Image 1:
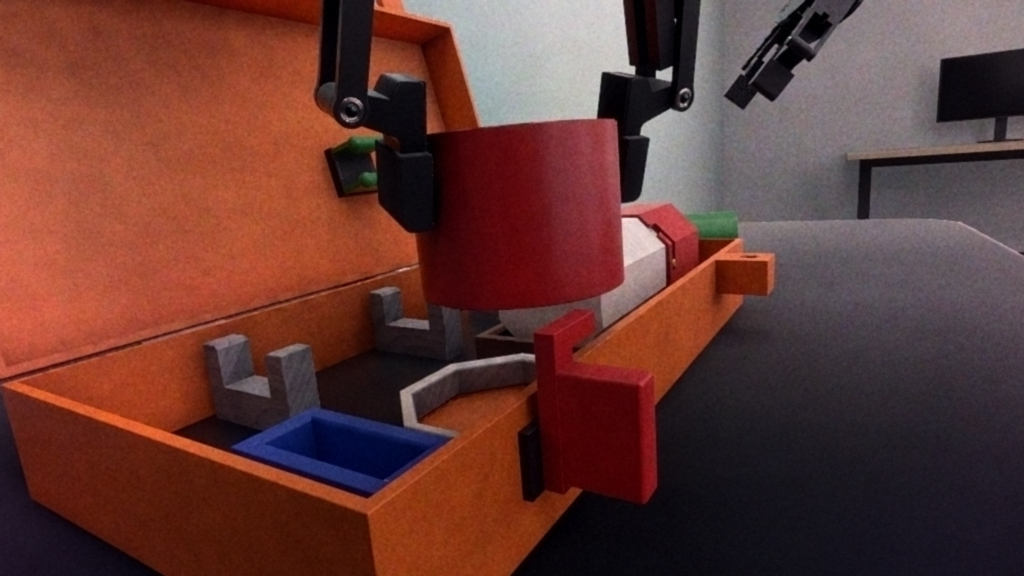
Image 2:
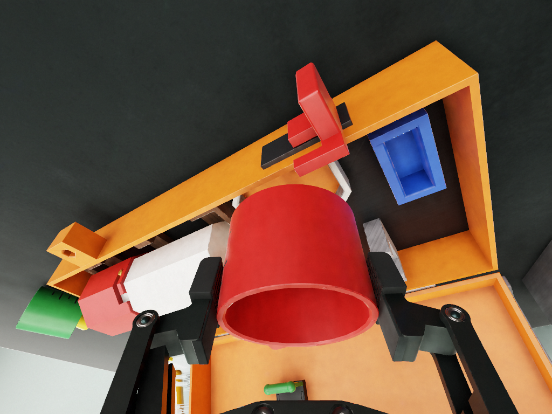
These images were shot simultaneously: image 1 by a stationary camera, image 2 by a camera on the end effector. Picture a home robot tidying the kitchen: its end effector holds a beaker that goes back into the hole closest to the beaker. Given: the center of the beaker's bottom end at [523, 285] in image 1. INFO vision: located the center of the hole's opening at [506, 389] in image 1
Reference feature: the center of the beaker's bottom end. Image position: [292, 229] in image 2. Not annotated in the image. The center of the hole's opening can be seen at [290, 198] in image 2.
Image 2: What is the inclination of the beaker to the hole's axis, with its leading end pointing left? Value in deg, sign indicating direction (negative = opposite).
1
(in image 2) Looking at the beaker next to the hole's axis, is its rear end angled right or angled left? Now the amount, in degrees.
Right, 1 deg
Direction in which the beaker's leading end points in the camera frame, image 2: [0.00, -0.73, 0.69]
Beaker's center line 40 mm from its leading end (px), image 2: [296, 316]
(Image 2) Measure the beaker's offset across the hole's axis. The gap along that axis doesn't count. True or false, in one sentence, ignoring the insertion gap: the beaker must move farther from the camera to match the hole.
True, it must move farther from the camera.
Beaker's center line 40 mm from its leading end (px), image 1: [510, 138]
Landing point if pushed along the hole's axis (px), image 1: [532, 406]
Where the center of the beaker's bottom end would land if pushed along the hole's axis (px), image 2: [290, 177]
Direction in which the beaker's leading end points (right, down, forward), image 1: [0.09, 0.97, 0.21]
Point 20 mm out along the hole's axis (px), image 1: [501, 329]
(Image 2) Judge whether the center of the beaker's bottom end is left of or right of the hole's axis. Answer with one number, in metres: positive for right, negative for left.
0.0005
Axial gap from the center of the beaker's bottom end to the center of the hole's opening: 0.0365 m
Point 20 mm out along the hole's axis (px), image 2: [290, 224]
